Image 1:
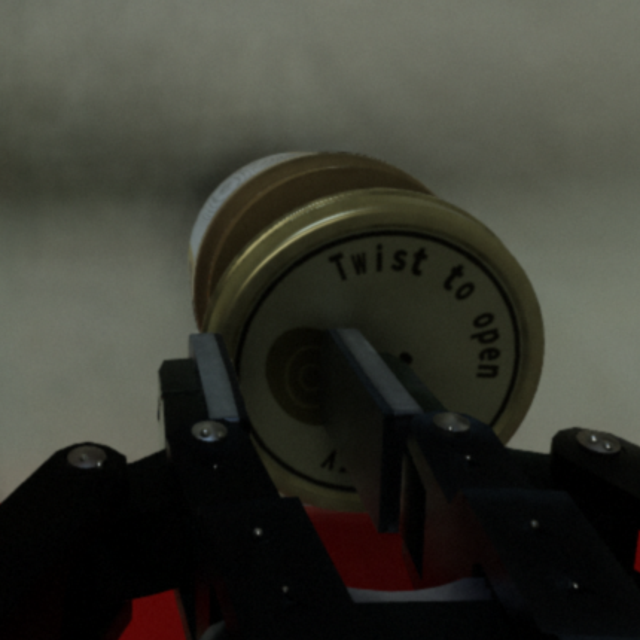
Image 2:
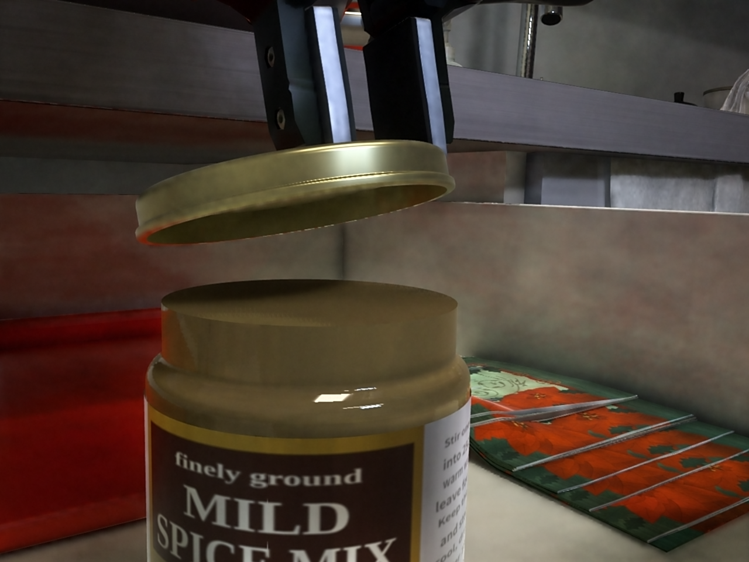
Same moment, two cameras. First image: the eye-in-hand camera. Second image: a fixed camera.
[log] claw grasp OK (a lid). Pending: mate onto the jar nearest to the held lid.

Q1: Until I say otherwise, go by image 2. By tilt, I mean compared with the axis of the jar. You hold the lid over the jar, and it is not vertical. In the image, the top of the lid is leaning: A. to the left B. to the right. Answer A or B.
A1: A
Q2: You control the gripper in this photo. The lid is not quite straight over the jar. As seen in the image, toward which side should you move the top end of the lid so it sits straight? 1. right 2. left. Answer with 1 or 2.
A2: 1
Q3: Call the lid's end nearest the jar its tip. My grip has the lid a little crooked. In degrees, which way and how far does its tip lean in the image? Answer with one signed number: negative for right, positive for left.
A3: -10.7°
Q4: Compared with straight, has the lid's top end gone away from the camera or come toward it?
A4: Away
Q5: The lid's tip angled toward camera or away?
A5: toward
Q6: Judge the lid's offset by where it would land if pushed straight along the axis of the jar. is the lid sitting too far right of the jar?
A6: no
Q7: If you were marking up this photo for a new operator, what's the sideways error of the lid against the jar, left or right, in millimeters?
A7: Left, 3.0 mm
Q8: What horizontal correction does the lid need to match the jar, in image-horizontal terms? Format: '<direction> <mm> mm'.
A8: right 3.0 mm
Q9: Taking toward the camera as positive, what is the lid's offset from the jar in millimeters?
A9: -5.7 mm
